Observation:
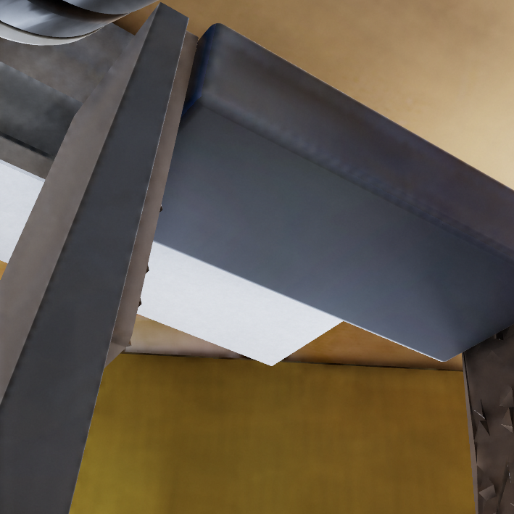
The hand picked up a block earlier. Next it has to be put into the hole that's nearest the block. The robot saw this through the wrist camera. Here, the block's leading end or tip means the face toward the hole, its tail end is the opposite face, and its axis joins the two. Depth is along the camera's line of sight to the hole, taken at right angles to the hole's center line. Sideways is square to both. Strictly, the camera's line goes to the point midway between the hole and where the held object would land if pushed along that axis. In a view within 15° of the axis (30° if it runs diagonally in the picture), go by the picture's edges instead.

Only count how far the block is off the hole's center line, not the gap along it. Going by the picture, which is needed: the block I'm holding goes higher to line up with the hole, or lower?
higher
